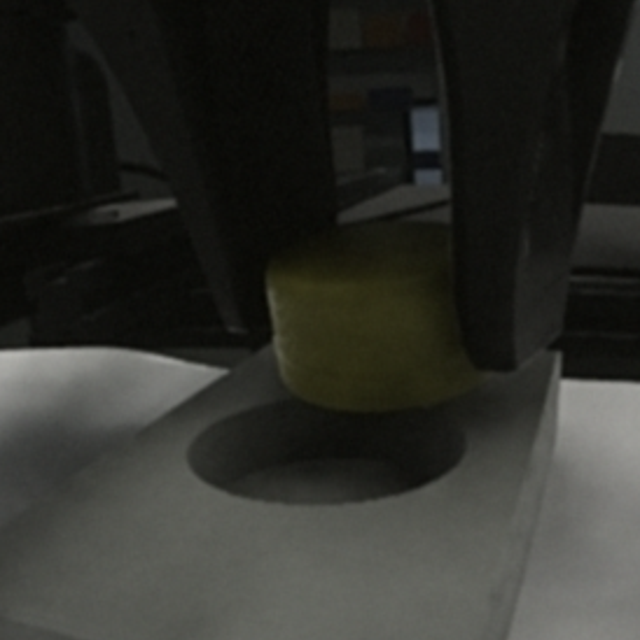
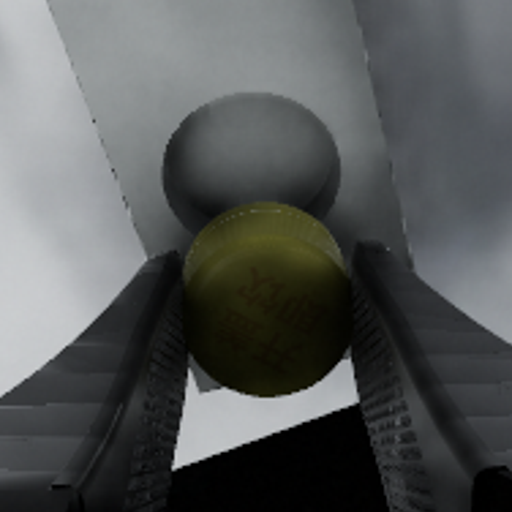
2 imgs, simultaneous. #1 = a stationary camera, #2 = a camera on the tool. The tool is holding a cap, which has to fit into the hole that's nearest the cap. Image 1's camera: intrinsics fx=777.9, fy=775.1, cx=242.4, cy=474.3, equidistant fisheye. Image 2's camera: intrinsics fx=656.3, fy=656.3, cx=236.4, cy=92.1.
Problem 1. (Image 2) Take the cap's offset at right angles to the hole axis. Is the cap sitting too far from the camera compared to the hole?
Yes

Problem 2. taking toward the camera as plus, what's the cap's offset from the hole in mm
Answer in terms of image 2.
-19 mm

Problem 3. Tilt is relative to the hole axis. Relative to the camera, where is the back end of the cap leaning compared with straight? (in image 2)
Toward the camera

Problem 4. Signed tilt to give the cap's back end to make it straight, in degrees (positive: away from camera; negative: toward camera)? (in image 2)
+10°

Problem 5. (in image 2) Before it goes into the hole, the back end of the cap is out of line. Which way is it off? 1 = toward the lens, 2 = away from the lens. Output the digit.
1

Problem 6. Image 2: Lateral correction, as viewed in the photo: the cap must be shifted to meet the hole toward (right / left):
Left

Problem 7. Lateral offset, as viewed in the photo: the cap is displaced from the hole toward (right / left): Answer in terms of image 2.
Right

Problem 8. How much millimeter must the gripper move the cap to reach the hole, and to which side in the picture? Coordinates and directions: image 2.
1 mm to the left
